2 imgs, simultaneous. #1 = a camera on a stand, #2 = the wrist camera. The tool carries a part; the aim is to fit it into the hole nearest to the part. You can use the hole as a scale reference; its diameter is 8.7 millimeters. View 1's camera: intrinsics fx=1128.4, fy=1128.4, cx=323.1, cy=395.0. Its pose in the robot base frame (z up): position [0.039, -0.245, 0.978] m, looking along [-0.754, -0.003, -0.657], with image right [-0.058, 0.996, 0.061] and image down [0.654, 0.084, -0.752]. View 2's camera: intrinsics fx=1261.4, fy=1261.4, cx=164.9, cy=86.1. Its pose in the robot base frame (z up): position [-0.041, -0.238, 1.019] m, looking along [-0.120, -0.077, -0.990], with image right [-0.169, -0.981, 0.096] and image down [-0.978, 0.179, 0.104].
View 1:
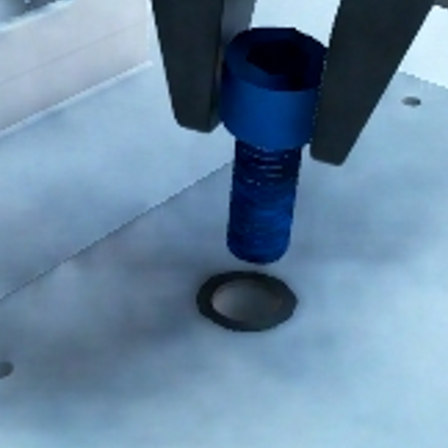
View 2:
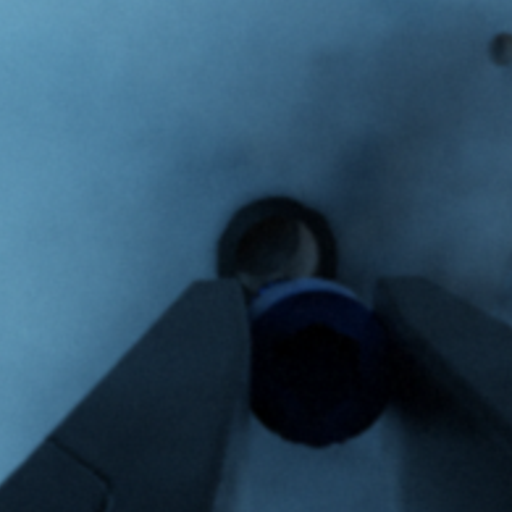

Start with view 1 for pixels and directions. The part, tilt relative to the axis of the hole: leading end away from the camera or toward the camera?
Away
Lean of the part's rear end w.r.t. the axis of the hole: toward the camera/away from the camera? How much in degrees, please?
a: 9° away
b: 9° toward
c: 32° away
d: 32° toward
b
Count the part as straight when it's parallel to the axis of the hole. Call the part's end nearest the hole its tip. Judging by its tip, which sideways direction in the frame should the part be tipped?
Right
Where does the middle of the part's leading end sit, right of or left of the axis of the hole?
Right
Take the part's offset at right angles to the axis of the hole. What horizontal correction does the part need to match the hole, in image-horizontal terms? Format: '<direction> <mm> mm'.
left 1 mm
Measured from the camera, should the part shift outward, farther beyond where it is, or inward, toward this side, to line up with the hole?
Inward
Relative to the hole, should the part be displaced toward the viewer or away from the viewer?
Toward the viewer
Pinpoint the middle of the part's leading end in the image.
(257, 245)
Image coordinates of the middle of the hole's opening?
(246, 300)
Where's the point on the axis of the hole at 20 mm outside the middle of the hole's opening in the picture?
(249, 160)
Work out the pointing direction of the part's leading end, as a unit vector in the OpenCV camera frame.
[-0.13, 0.63, 0.76]
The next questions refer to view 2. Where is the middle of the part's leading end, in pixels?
(287, 316)
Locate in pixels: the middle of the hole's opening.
(277, 258)
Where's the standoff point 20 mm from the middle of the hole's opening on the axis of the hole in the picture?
(319, 312)
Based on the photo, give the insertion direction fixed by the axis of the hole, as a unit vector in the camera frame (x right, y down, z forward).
[-0.10, -0.10, 0.99]
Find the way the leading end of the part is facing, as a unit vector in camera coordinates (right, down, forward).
[0.01, 0.04, 1.00]
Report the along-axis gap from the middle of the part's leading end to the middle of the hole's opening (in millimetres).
5 mm
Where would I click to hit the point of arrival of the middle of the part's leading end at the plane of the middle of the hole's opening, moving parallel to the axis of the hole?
(277, 301)
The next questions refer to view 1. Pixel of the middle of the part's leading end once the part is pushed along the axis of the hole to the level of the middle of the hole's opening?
(256, 279)
